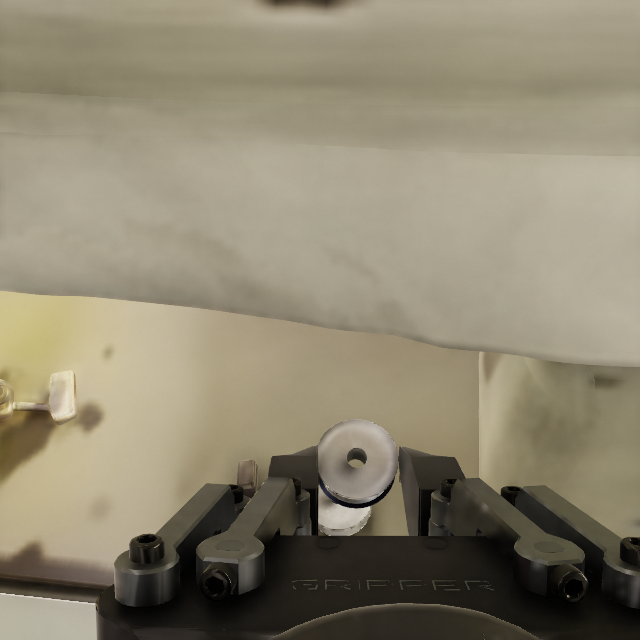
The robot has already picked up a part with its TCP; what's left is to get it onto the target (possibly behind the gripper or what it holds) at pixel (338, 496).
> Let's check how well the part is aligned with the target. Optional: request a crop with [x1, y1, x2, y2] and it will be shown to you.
[260, 410, 450, 600]
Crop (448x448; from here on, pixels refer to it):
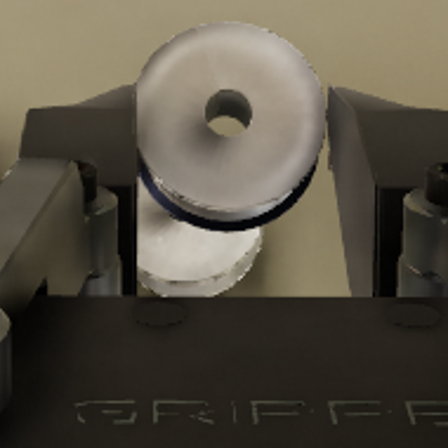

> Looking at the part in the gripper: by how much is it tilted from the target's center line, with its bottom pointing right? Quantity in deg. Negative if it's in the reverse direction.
-3

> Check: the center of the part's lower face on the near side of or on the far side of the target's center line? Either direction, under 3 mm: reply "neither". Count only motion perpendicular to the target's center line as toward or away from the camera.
near side

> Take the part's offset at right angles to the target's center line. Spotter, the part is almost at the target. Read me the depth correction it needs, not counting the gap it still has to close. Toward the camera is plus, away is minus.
-7 mm

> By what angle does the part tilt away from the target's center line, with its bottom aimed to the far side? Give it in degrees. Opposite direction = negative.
+1

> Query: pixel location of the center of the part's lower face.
(225, 139)

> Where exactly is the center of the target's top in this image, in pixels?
(185, 203)

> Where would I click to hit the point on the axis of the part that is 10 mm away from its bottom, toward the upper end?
(228, 114)

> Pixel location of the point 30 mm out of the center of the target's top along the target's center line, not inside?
(178, 138)

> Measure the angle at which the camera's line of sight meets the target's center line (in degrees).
18°

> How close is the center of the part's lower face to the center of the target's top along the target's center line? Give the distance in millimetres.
48 mm

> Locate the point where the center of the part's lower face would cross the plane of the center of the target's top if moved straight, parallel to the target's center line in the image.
(228, 244)
